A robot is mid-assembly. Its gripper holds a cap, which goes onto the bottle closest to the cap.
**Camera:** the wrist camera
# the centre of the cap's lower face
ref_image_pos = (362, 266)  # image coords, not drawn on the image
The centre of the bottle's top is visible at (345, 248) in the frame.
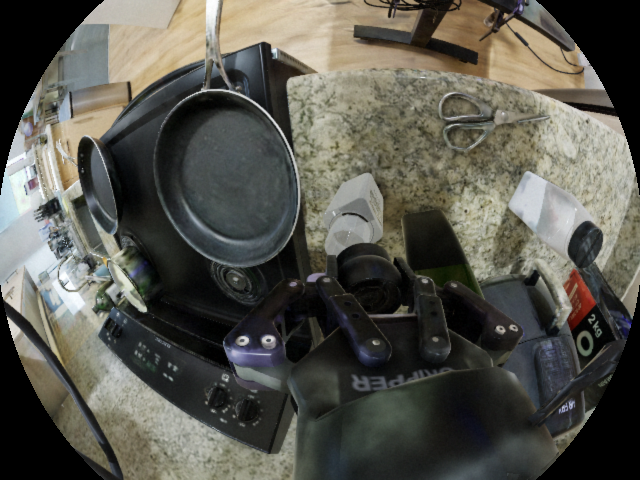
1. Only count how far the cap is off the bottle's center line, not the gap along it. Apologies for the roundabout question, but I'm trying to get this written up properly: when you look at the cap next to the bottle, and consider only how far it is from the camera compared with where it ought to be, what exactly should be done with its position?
Move it farther from the camera
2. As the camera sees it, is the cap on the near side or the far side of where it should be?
the near side
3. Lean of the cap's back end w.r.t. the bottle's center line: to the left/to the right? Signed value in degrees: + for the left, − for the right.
-14
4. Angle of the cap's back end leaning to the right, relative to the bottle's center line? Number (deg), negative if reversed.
14
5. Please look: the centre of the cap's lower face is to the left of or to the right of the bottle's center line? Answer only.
Right
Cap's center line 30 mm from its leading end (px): (368, 293)
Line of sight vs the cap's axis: 41 deg
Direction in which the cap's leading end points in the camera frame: [0.01, -0.54, 0.84]
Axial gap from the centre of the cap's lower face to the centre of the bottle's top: 29.2 mm
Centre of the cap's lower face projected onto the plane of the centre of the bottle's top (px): (365, 247)
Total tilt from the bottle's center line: 14 deg
